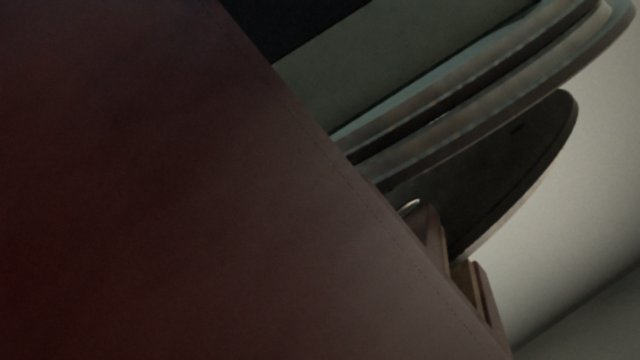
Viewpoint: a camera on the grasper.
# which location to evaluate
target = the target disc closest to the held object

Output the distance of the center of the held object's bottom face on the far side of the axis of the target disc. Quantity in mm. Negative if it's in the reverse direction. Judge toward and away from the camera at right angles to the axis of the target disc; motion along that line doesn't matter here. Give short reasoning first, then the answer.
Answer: Leading end at (400, 212), target disc at (437, 121)
Gap along the axis ≈ 14.9 mm
Pushed straight on, it lands at (367, 160)
Its miss has a component of 3.1 px away from the camera
Scale that way ≈ 0.62 px/mm
Offset = 3.1 / 0.62 = 5.0 mm
Answer: 5.0
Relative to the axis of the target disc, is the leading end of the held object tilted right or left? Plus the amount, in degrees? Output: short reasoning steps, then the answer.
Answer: Leading end at (400, 212)
10 mm back along its center line: (426, 244)
If it were straight, that would be at (422, 247)
The difference has a component of 5.1 px right
At about 4.17 px/mm, that's 5.1 / 4.17 = 1.2 mm
Its rear end leans asin(1.2 / 10) = 7° that way, so its leading end points left
Answer: left, 7°
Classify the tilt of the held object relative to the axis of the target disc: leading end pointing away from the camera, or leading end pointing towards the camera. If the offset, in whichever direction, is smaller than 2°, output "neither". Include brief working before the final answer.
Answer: Leading end at (400, 212)
10 mm back along its center line: (426, 244)
If it were straight, that would be at (422, 247)
The difference has a component of 0.0 px towards the camera
At about 1.15 px/mm, that's 0.0 / 1.15 = 0.0 mm
Its rear end leans asin(0.0 / 10) = 0° that way
Answer: neither
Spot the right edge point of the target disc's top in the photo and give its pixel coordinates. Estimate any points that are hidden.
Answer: (623, 7)
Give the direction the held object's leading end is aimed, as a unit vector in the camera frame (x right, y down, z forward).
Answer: [-0.63, -0.77, -0.12]
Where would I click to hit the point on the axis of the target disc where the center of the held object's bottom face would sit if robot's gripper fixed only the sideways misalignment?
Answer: (470, 176)
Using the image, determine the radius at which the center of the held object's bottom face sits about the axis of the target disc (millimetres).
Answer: 18.9 mm
